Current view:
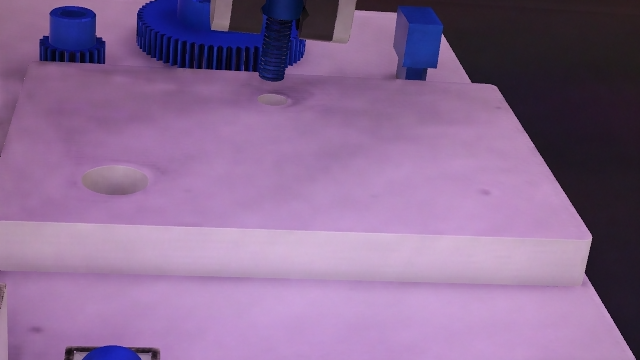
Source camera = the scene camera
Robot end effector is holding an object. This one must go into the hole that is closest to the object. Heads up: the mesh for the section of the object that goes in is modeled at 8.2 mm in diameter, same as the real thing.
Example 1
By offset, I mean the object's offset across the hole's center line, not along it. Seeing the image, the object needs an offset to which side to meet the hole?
The right
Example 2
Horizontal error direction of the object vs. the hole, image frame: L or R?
L
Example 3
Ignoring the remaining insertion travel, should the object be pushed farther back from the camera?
No.
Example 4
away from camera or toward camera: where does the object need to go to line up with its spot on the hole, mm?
toward camera, 3.4 mm
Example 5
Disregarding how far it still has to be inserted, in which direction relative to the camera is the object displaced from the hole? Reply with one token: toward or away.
away
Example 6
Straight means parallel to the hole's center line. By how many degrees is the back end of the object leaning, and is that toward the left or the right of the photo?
3°, toward the right.
